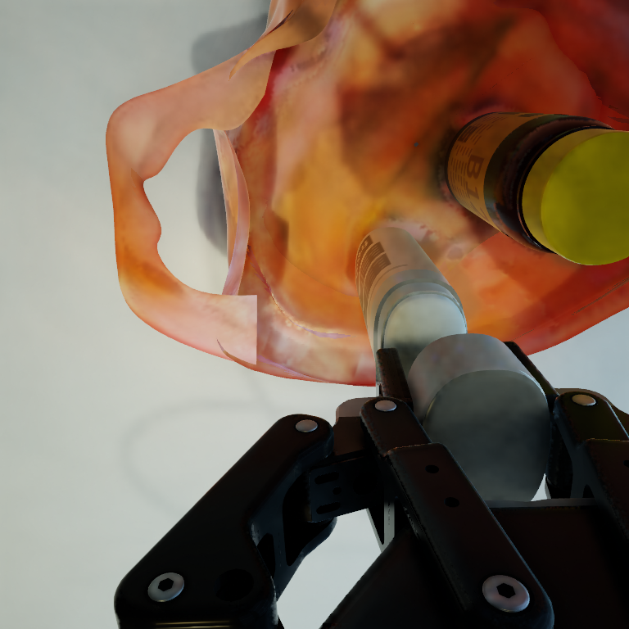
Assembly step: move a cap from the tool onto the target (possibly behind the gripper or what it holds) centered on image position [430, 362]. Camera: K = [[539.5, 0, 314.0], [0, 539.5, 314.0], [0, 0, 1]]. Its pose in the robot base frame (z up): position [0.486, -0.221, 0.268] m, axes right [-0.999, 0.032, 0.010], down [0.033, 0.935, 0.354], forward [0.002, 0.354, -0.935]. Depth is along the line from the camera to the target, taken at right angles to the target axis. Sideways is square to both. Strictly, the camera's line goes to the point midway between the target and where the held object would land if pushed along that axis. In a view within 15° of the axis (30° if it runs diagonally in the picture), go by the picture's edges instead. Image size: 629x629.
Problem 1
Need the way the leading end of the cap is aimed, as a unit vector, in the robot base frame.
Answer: [-0.01, 0.01, -1.00]
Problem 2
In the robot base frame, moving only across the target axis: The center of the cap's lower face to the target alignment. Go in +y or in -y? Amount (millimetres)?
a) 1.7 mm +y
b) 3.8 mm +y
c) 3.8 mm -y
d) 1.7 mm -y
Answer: d
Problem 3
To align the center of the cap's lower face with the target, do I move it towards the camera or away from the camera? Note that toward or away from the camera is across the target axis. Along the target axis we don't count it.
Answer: Towards
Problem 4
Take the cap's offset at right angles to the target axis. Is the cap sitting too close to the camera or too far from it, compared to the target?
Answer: Too far
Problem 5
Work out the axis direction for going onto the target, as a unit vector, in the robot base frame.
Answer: [0.00, 0.00, -1.00]
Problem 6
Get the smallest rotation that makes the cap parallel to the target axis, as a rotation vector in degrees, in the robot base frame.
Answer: [-1, 0, 0]
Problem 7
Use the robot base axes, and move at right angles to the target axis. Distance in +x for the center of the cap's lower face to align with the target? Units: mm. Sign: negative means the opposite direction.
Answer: +3.3
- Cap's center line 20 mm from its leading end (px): (483, 450)
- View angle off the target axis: 29 degrees
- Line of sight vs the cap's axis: 33 degrees
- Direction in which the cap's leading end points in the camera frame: [0.00, -0.34, 0.94]
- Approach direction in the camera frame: [-0.01, -0.35, 0.94]
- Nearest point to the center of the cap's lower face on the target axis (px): (449, 402)
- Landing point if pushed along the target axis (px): (440, 366)
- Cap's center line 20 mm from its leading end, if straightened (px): (483, 451)
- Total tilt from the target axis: 1 degree
